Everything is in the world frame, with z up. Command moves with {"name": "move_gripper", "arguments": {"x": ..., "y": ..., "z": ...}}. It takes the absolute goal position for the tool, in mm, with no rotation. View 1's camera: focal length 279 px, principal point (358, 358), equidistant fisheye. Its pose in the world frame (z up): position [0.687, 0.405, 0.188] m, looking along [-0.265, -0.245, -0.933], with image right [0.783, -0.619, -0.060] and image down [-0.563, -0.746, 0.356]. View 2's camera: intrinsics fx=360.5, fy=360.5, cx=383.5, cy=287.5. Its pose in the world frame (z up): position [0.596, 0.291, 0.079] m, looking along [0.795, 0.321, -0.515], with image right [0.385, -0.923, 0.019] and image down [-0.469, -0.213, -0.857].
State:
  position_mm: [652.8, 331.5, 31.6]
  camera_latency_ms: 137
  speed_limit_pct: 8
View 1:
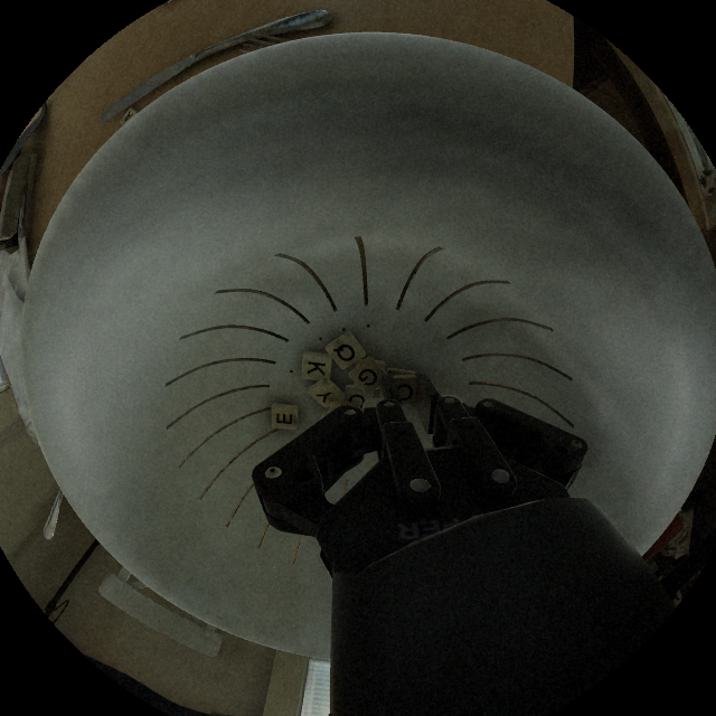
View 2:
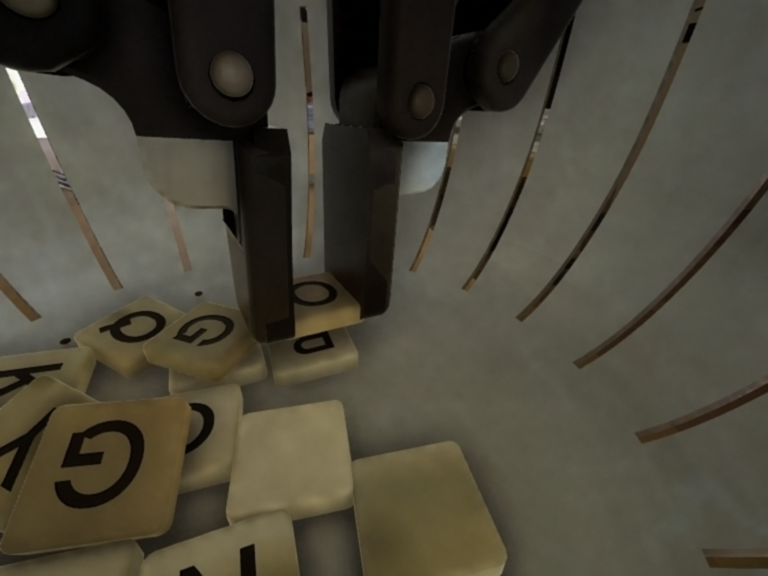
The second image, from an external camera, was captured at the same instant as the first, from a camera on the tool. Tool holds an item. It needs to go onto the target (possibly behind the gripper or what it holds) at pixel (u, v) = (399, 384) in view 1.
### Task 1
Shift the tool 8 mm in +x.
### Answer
{"name": "move_gripper", "arguments": {"x": 660.8, "y": 331.5, "z": 31.6}}
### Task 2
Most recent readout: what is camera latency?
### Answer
137 ms
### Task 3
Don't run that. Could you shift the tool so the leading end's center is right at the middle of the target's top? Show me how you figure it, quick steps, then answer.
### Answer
Now at [652.8, 331.5, 31.6]
Move by [-1.5, 0.3, -6.9]
x: 652.8 - 1.5 = 651.3
y: 331.5 + 0.3 = 331.8
z: 31.6 - 6.9 = 24.7
So: {"name": "move_gripper", "arguments": {"x": 651.3, "y": 331.8, "z": 24.7}}
